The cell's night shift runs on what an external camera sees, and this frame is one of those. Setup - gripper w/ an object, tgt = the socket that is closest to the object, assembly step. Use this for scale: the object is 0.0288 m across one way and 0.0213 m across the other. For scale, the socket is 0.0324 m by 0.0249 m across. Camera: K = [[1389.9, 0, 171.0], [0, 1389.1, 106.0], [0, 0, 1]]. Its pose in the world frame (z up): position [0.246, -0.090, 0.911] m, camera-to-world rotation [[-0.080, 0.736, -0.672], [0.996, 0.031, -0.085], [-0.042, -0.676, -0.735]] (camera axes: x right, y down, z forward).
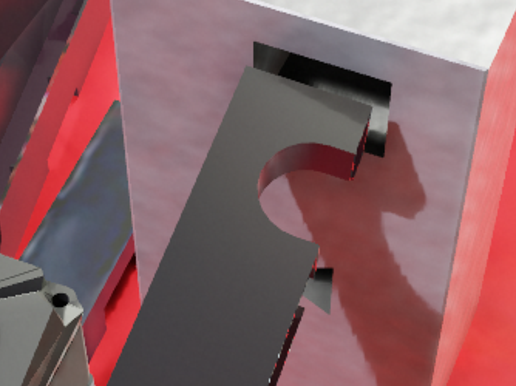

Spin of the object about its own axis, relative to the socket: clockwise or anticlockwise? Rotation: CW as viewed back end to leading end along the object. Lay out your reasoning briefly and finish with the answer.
Across its leading end, its midline runs from (245, 90) to (367, 130)
Matched to the socket, that would run from (245, 94) to (368, 127)
So it's rolled about 6° clockwise
Answer: Clockwise
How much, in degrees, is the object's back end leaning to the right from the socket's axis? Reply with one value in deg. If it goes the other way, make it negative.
6
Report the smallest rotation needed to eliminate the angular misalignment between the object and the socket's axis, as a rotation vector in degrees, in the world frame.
[-4, -10, -3]
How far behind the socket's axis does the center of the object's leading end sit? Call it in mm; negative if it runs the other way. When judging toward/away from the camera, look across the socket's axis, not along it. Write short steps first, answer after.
Leading end at (305, 110), socket at (319, 100)
Gap along the axis ≈ 5.3 mm
Pushed straight in, it lands at (314, 94)
Its miss has a component of 3.0 px toward the viewer
Scale that way ≈ 2.86 px/mm
Offset = 3.0 / 2.86 = 1.0 mm
Answer: -1.0
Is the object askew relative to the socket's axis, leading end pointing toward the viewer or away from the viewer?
Toward
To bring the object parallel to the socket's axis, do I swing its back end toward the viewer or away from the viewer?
Toward
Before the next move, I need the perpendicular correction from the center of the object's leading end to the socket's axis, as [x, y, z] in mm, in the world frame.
[0.4, 1.1, -1.5]
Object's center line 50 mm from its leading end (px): (226, 306)
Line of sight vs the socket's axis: 50 deg
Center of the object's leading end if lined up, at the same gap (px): (310, 116)
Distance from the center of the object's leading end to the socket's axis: 1.9 mm
